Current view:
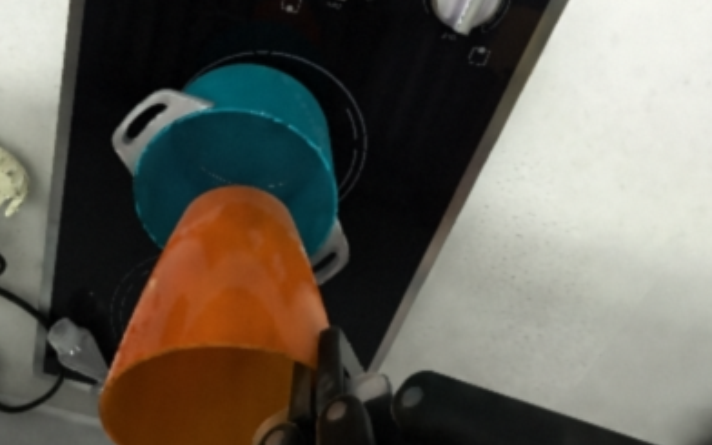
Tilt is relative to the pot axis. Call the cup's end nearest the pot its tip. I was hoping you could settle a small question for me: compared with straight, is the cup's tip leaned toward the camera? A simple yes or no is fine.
Yes
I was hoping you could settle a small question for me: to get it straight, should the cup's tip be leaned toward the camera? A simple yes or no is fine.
No
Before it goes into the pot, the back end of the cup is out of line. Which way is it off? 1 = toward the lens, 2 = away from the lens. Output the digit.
2
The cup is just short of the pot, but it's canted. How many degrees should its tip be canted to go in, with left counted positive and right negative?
-6°
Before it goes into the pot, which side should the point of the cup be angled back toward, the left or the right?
It should be angled back toward the right.
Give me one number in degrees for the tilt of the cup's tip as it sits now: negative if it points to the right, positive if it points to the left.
+6°
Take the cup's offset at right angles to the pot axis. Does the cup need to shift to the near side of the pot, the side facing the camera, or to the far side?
far
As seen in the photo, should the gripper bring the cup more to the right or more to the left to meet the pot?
It should bring it more to the left.
